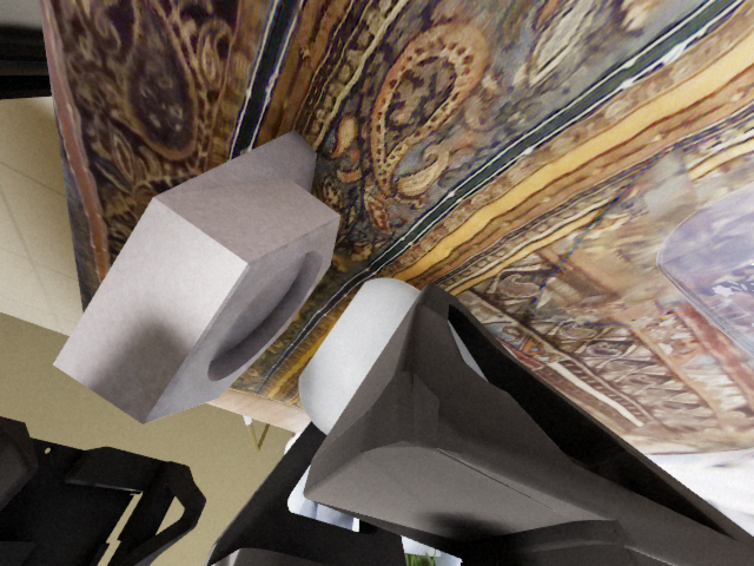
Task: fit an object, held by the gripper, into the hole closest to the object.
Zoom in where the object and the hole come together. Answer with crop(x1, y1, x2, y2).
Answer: crop(100, 160, 380, 440)
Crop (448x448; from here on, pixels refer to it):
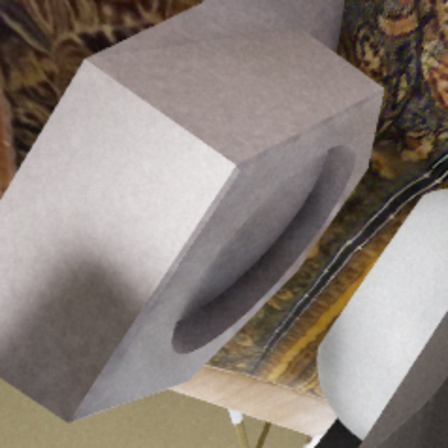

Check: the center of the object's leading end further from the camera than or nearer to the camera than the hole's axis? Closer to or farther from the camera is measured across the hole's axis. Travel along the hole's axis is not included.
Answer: Nearer

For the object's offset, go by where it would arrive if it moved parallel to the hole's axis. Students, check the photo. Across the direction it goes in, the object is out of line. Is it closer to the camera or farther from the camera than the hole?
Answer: Closer
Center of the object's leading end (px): [374, 266]
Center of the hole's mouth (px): [282, 242]
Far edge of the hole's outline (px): [302, 252]
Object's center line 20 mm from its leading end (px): [434, 307]
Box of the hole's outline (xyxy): [172, 144, 355, 354]
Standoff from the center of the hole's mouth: 24.4 mm
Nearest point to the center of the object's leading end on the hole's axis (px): [355, 293]
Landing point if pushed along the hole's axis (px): [299, 214]
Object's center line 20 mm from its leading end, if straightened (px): [434, 308]
